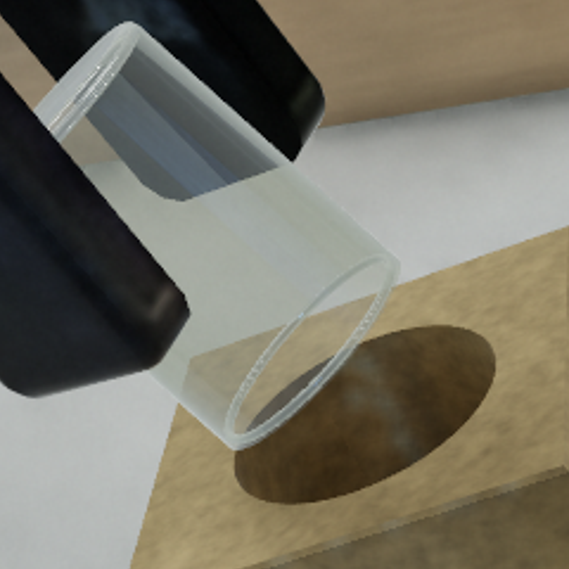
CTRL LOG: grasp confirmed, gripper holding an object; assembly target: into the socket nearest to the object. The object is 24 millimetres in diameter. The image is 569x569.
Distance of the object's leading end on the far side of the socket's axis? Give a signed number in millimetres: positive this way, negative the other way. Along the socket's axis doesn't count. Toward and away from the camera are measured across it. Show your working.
Leading end at [312, 351], socket at [363, 411]
Gap along the axis ≈ 8.1 mm
Pushed straight in, it lands at [348, 419]
Its miss has a component of 0.3 px towards the camera
Scale that way ≈ 4.78 px/mm
Offset = 0.3 / 4.78 = 0.1 mm
=> -0.1
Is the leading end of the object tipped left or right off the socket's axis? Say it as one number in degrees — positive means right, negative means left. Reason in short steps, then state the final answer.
Leading end at [312, 351]
30 mm back along its center line: [63, 129]
If it were straight, that would be at [160, 70]
The difference has a component of 115.5 px left
At about 11.44 px/mm, that's 115.5 / 11.44 = 10.1 mm
Its tail end leans asin(10.1 / 30) = 20° that way, so its leading end points right
=> +20
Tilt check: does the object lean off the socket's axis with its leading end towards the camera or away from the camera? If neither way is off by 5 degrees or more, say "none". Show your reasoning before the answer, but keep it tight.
If it were straight, the object would be seen about 65° from end-on
It's seen about 76° from end-on
Its tail end leans 76 - 65 = 11° away from the camera, so its leading end points towards the camera
=> Towards
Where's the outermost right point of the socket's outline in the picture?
[490, 344]
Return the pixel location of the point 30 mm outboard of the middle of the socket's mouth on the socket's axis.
[220, 143]
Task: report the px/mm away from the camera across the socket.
4.8
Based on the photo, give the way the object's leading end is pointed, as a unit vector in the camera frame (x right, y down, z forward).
[0.69, 0.60, 0.42]
